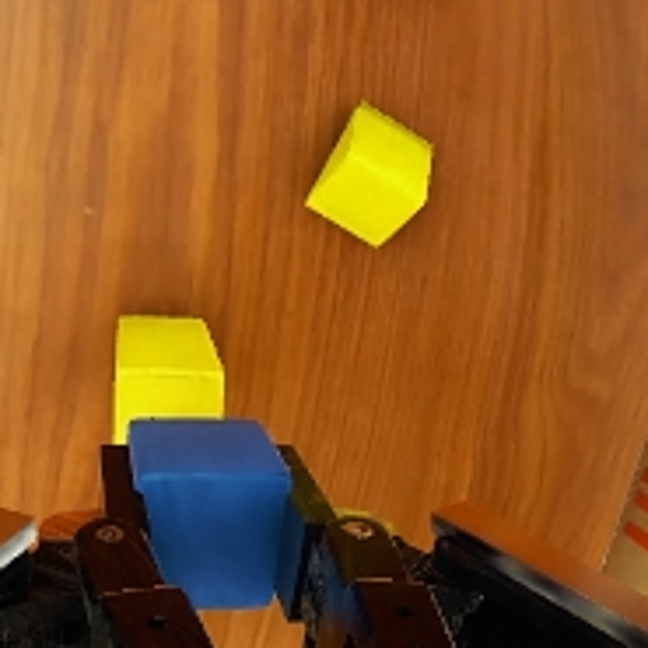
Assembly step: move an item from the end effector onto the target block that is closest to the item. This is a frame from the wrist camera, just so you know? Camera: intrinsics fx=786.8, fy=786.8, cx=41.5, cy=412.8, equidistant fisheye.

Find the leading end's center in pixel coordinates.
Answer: (188, 478)

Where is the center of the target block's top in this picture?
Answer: (168, 422)

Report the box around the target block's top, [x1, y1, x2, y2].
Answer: [112, 369, 226, 473]

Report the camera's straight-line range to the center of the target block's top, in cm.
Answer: 21.1 cm

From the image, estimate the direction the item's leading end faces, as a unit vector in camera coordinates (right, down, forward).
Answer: [0.04, -0.35, 0.94]

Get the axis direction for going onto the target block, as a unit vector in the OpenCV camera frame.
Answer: [0.10, -0.35, 0.93]

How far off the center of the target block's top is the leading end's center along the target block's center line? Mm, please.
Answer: Hard to tell from this far: probably 33 to 55 mm. A closer look would help.

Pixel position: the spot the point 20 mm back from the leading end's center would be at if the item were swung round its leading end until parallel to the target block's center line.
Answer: (194, 520)

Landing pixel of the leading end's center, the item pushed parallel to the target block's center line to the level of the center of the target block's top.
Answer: (179, 421)

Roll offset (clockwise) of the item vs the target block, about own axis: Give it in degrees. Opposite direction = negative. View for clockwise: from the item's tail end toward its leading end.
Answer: +1

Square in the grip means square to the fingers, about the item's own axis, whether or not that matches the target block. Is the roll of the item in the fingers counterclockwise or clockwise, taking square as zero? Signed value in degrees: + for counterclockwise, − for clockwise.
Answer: -1

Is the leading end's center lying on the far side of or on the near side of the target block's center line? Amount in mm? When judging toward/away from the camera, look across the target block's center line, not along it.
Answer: 0.1 mm to the near side
